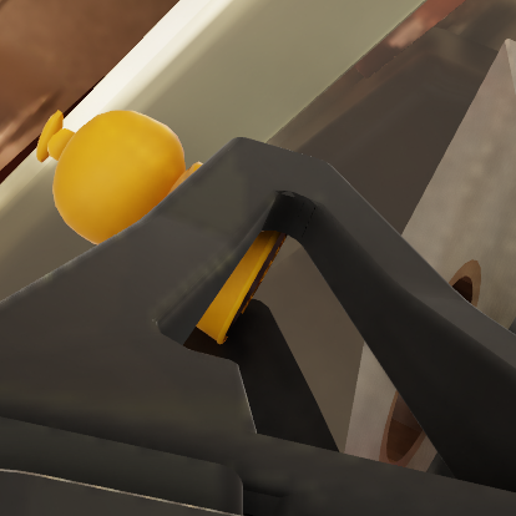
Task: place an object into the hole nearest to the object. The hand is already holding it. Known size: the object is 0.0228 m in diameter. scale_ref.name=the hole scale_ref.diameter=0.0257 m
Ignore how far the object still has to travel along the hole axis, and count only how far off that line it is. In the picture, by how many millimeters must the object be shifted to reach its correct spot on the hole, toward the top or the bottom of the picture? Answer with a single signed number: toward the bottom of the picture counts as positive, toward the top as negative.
+2.1 mm
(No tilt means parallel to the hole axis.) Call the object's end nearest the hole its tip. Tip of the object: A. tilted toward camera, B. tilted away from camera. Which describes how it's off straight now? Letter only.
A
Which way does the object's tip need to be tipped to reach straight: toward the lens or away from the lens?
Away from the lens, by 4.0°.
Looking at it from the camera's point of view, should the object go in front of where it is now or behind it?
behind
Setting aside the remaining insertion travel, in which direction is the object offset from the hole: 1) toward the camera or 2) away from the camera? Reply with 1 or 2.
1
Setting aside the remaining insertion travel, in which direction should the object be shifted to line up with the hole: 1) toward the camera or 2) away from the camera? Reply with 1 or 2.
2
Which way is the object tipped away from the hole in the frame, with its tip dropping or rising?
dropping
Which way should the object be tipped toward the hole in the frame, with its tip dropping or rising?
rising
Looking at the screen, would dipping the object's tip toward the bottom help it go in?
No
